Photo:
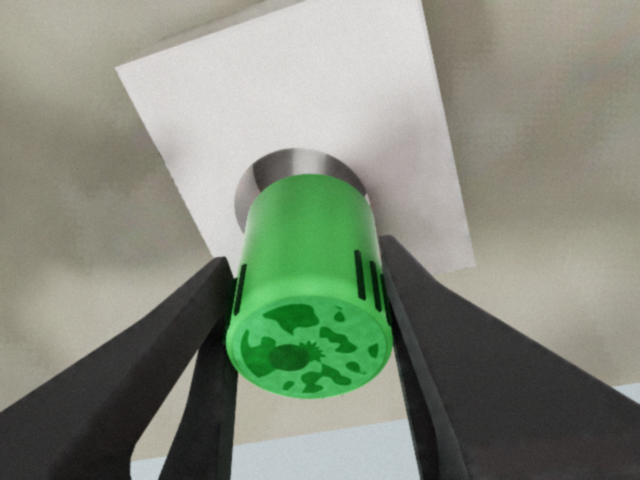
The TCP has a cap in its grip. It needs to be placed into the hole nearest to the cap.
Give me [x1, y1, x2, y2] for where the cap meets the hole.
[110, 50, 490, 430]
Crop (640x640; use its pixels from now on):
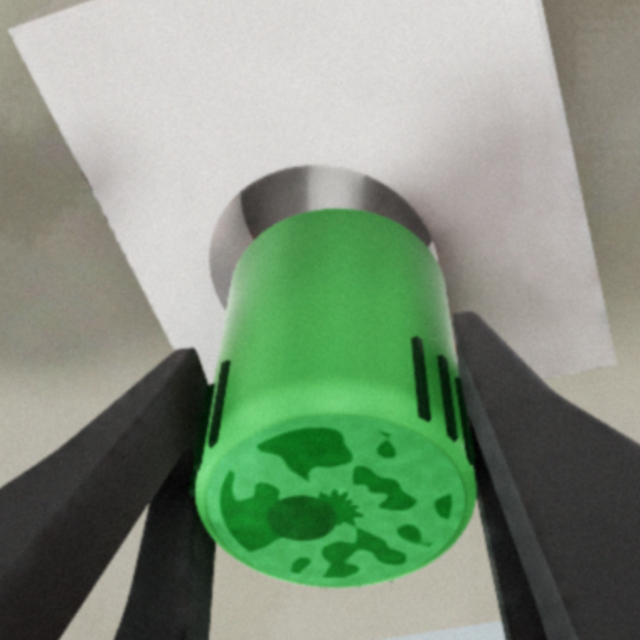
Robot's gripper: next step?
Swing the cap's rear end 6.9 deg left and 3.7 deg closer to the camera, pivoting on its leading end. Shift the cap 3.6 mm left and 2.0 mm closer to the camera. Then push it straight in.
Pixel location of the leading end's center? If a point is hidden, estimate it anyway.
(338, 299)
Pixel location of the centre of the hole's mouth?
(322, 272)
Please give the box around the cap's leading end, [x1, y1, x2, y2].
[230, 206, 444, 379]
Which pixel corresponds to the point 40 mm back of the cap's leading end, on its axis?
(336, 477)
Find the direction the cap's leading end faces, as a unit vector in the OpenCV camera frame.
[-0.01, -0.62, 0.79]
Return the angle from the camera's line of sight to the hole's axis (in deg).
30.9 deg
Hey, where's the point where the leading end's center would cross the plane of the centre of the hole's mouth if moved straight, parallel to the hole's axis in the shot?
(340, 287)
